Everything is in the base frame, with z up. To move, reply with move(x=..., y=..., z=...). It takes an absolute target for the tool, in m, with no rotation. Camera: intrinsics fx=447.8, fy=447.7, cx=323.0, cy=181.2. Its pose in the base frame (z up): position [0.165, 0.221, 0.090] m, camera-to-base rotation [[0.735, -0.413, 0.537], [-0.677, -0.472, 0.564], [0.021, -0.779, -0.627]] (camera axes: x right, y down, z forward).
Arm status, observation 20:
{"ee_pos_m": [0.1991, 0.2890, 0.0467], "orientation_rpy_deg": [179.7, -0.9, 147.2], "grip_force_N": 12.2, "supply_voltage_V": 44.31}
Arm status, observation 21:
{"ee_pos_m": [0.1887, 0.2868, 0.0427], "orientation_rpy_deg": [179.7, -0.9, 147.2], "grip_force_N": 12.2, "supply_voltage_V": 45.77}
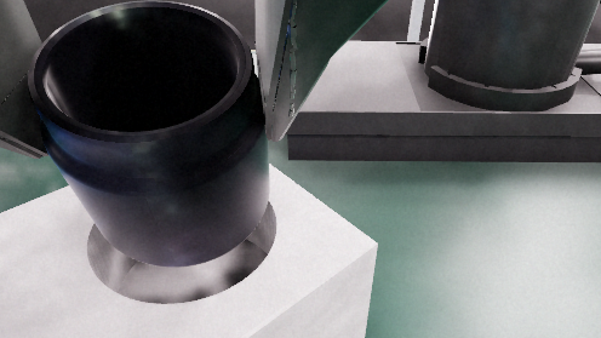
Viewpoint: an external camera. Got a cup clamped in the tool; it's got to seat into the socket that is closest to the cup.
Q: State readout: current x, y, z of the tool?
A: [0.1887, 0.2868, 0.0427]
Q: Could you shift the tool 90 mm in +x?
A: move(x=0.2787, y=0.2868, z=0.0427)
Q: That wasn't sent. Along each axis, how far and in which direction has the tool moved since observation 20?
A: [-0.0104, -0.0022, -0.0040]
